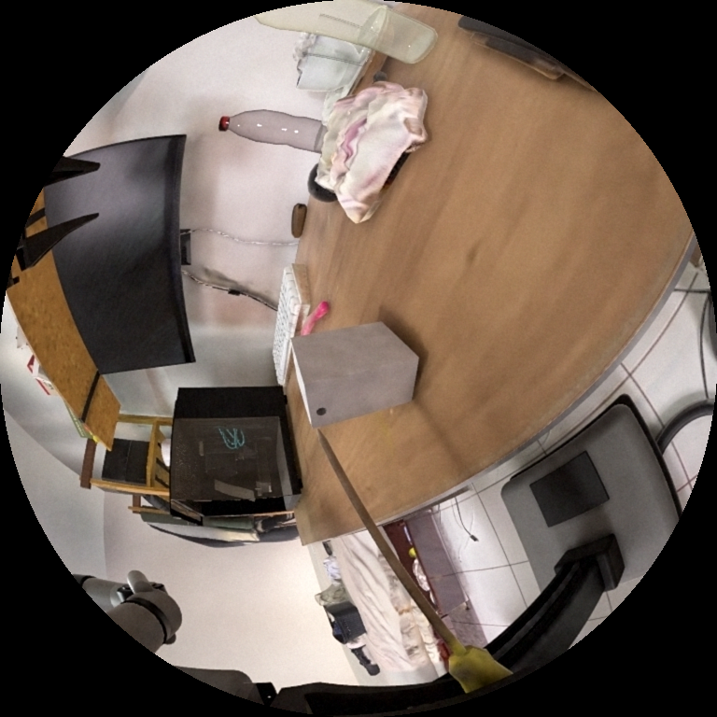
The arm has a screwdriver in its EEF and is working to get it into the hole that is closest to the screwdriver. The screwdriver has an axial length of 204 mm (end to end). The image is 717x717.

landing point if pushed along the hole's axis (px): (316, 426)
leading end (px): (317, 429)
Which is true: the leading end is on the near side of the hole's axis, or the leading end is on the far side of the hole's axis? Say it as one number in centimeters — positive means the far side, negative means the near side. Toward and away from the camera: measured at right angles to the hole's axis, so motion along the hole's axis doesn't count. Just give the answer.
0.96
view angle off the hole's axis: 46°
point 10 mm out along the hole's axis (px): (326, 425)
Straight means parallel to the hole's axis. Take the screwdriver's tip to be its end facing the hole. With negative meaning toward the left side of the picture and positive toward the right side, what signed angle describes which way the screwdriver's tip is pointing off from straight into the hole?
-6°
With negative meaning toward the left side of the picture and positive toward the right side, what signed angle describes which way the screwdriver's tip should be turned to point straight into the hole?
+6°
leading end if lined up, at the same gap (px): (322, 414)
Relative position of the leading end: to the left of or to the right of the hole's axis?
left
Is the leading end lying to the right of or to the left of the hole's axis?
left
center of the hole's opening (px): (321, 411)
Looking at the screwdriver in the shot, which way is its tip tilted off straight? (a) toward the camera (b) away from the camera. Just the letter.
a
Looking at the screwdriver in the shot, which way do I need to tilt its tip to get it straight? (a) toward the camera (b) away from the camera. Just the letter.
b
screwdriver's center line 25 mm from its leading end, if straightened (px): (331, 468)
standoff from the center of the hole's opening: 0.22 cm
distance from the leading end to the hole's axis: 1.07 cm
